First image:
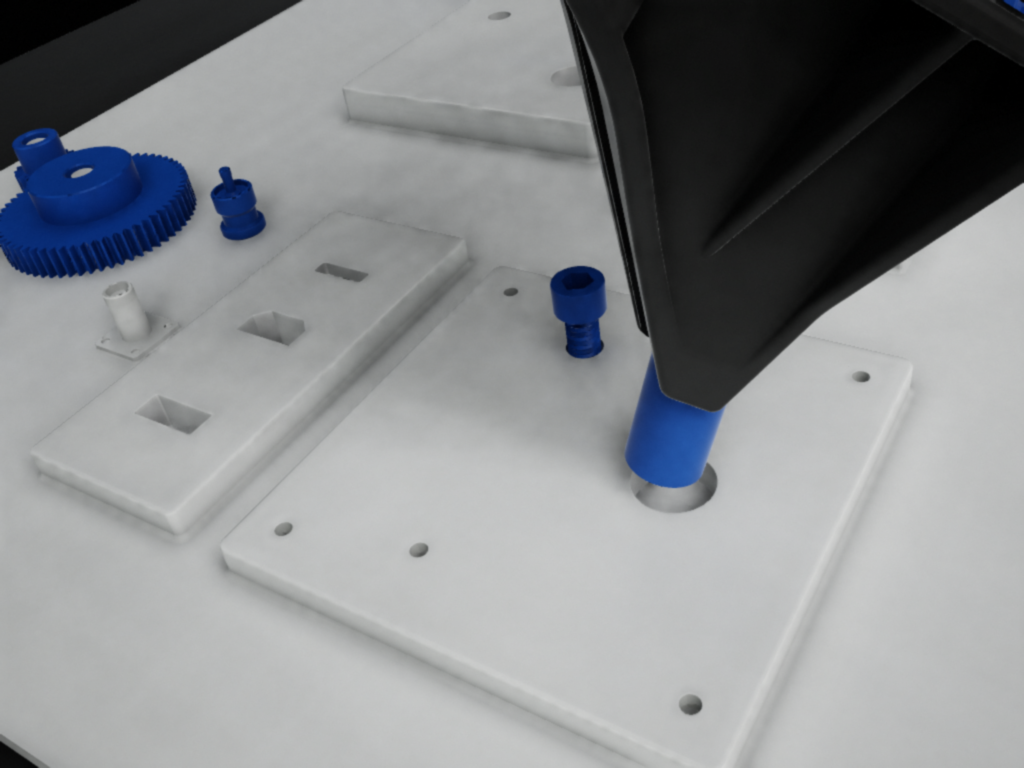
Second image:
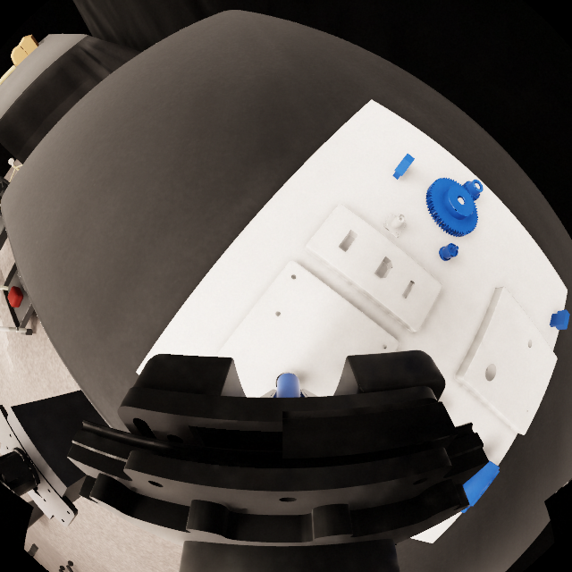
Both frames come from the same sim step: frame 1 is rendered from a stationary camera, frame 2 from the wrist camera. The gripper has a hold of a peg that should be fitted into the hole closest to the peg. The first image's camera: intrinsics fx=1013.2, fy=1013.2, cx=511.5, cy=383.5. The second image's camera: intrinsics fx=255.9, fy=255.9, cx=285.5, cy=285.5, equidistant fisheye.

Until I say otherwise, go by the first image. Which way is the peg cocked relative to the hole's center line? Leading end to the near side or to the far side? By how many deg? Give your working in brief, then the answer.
If it were straight, the peg would be seen about 46° from end-on
It's seen about 49° from end-on
Its tail end leans 49 - 46 = 3° to the far side, so its leading end points to the near side
=> near side, 3°
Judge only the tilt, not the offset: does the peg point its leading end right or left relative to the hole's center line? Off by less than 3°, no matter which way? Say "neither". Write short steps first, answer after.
Leading end at [663, 460]
10 mm back along its center line: [675, 423]
If it were straight, that would be at [661, 423]
The difference has a component of 13.5 px right
At about 5.24 px/mm, that's 13.5 / 5.24 = 2.6 mm
Its tail end leans asin(2.6 / 10) = 15° that way, so its leading end points left
=> left
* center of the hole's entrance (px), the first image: [673, 480]
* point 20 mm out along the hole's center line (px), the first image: [670, 406]
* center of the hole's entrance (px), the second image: [287, 383]
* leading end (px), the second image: [288, 382]
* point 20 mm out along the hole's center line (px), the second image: [288, 389]
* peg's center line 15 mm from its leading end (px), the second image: [288, 392]
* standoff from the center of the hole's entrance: 5.4 mm
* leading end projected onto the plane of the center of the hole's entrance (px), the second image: [288, 380]
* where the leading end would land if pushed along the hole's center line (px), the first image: [664, 479]
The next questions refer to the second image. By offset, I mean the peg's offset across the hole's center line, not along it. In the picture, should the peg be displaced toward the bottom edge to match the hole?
Yes
